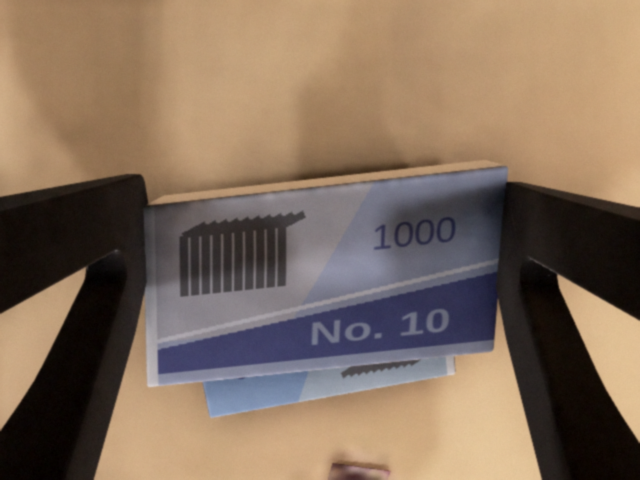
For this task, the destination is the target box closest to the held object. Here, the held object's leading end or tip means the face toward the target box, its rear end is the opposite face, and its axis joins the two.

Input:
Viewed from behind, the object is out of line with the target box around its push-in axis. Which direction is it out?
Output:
Clockwise
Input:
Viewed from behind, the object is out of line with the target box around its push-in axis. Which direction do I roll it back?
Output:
Counterclockwise
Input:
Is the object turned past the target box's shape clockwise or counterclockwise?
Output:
clockwise
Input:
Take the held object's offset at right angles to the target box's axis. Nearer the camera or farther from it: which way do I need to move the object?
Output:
Farther from it.
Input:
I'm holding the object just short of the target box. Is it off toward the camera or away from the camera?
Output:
It's off toward the camera.
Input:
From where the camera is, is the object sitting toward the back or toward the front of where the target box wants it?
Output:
front
